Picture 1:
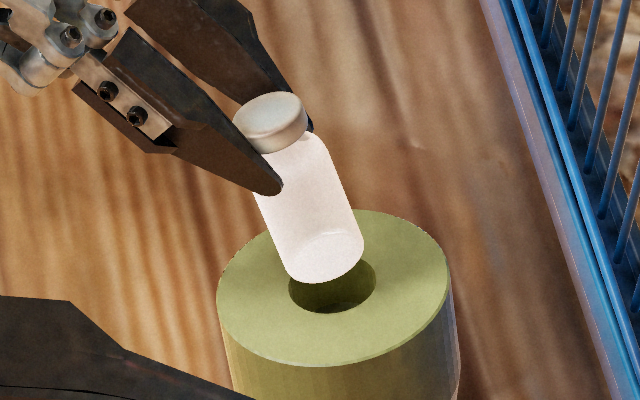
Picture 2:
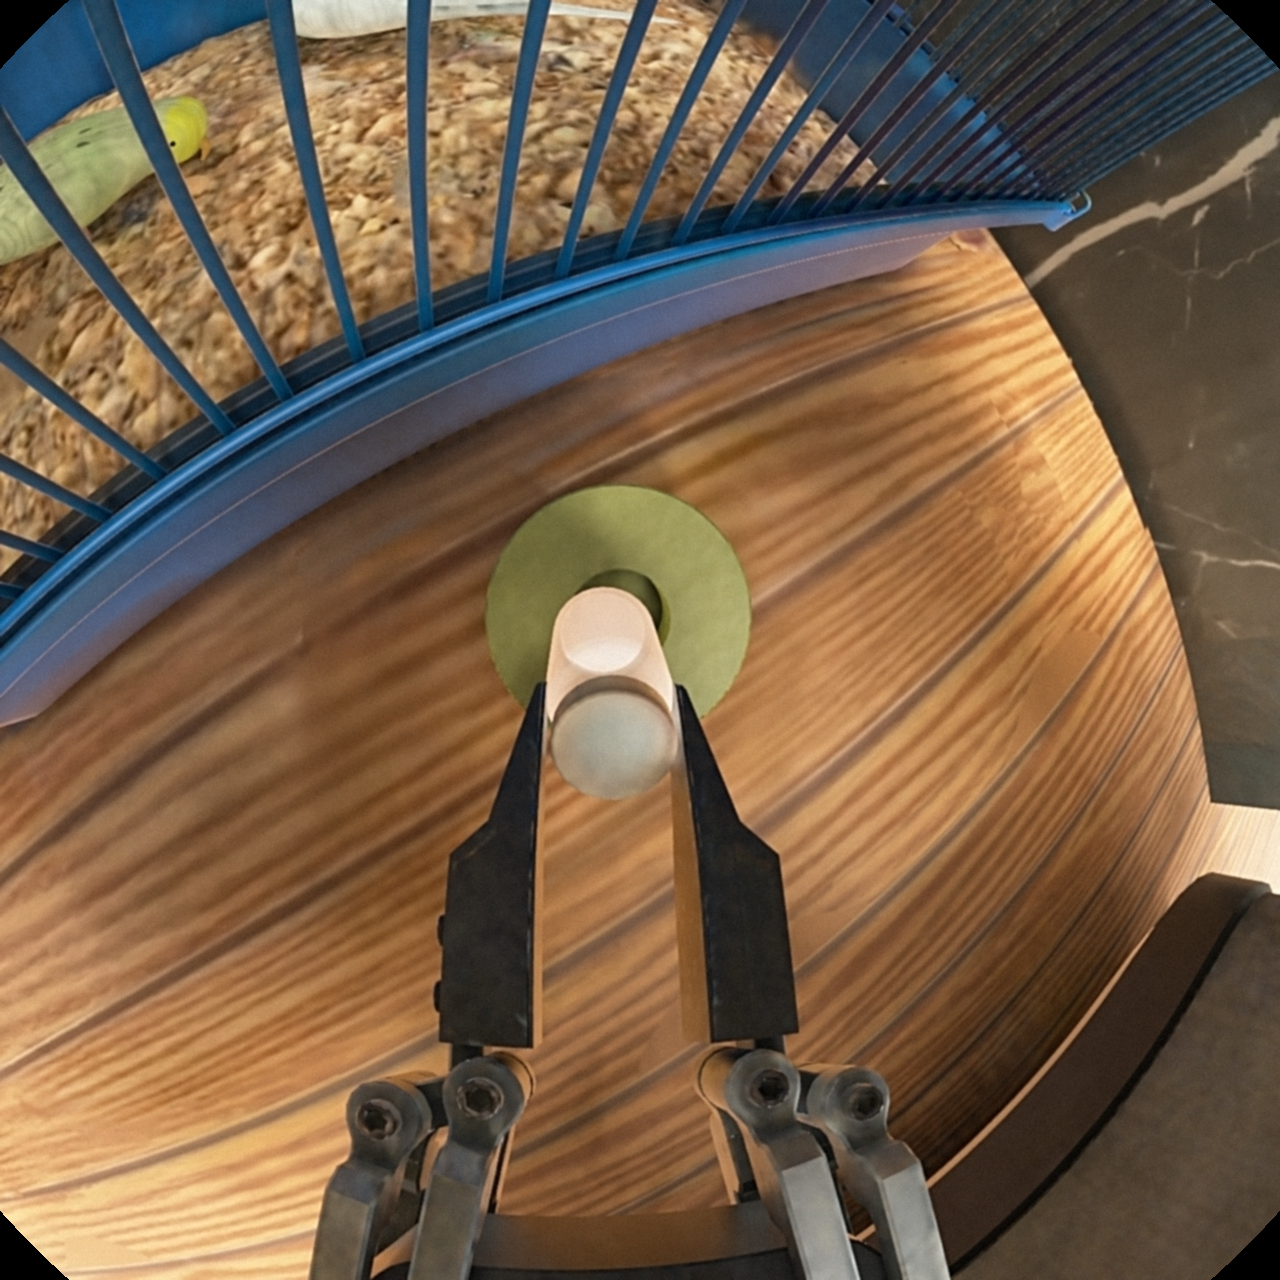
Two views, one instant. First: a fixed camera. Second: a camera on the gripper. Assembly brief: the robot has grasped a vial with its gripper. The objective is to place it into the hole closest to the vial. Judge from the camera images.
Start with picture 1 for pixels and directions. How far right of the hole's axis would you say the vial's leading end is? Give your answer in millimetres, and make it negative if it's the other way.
-0.5
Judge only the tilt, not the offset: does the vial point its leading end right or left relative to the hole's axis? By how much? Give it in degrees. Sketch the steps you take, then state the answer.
Leading end at [326, 258]
50 mm back along its center line: [268, 118]
If it were straight, that would be at [302, 116]
The difference has a component of 34.3 px left
At about 3.77 px/mm, that's 34.3 / 3.77 = 9.1 mm
Its rear end leans asin(9.1 / 50) = 10° that way, so its leading end points right
Answer: Right, 10°
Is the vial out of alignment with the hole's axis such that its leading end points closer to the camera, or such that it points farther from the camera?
Closer
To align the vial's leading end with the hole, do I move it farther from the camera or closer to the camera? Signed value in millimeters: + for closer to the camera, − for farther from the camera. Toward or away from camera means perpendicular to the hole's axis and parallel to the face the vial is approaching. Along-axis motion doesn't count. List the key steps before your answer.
Leading end at [326, 258], hole at [332, 283]
Gap along the axis ≈ 5.6 mm
Pushed straight in, it lands at [328, 273]
Its miss has a component of 10.5 px farther from the camera
Scale that way ≈ 2.35 px/mm
Offset = 10.5 / 2.35 = 4.5 mm
Answer: 4.5
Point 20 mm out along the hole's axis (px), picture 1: [323, 228]
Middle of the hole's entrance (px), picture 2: [619, 620]
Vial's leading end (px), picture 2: [603, 633]
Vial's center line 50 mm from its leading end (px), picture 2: [613, 743]
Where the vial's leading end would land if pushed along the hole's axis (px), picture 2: [603, 629]
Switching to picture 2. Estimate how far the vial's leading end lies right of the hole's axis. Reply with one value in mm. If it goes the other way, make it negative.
-3.9
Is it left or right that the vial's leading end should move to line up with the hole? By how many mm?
Right, 3.9 mm
